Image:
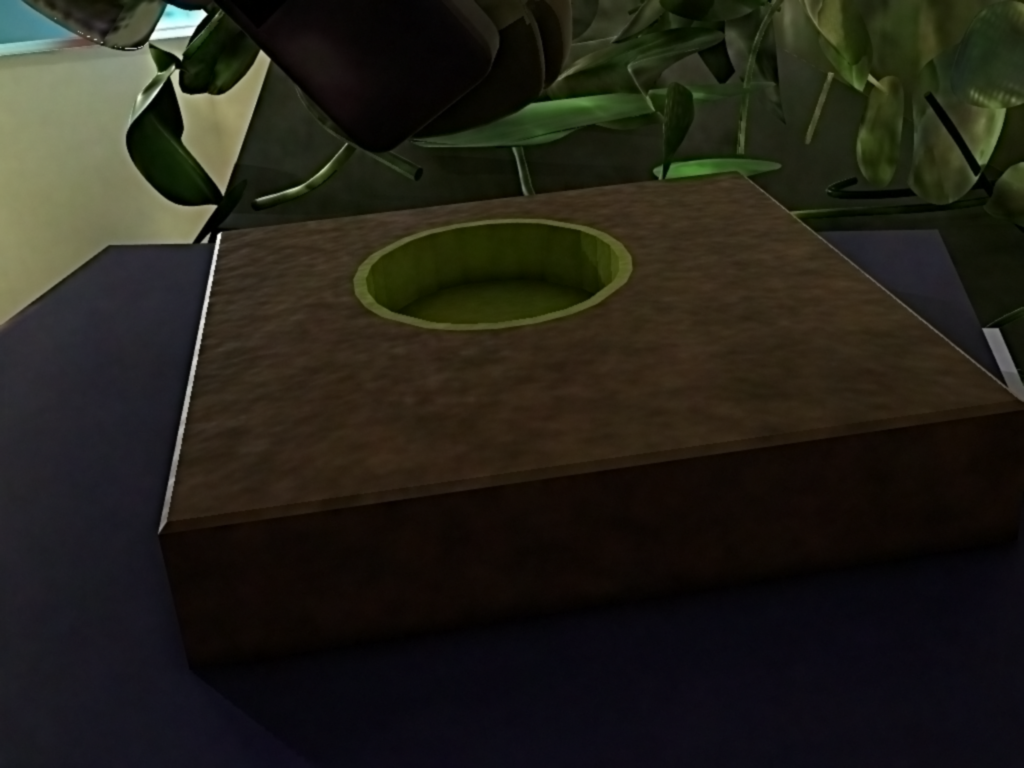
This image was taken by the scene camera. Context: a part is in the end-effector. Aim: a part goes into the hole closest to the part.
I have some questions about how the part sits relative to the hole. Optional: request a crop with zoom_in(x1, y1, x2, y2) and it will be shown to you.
zoom_in(190, 0, 700, 510)
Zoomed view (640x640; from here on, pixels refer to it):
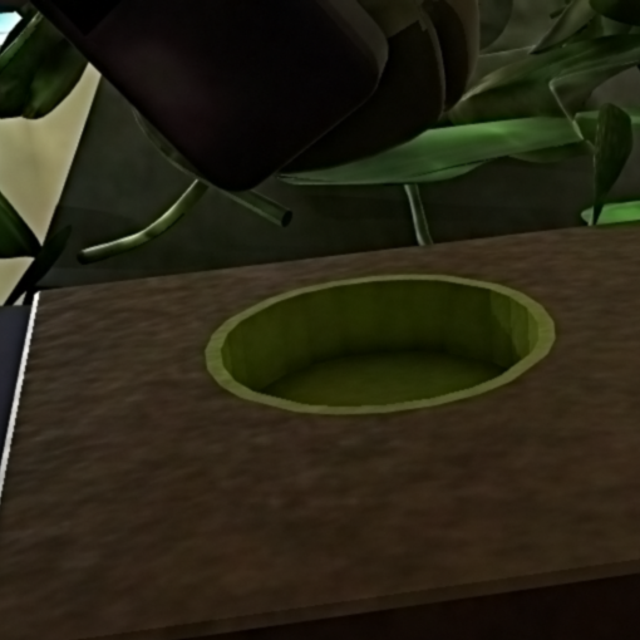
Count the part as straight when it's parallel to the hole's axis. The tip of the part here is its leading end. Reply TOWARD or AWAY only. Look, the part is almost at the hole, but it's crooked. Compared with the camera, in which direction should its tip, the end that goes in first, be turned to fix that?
TOWARD
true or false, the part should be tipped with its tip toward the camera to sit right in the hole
true
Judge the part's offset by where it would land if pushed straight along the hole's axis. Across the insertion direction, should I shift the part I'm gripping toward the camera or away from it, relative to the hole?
I should shift it toward the camera.
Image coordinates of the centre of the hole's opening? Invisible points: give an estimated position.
(379, 336)
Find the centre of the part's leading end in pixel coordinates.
(327, 104)
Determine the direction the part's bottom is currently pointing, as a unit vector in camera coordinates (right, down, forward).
[0.17, 0.77, 0.62]
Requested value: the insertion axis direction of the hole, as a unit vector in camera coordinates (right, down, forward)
[0.07, 0.90, 0.43]
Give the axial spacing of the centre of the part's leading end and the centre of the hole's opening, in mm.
27
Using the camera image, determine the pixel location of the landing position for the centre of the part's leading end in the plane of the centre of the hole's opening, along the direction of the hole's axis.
(349, 329)
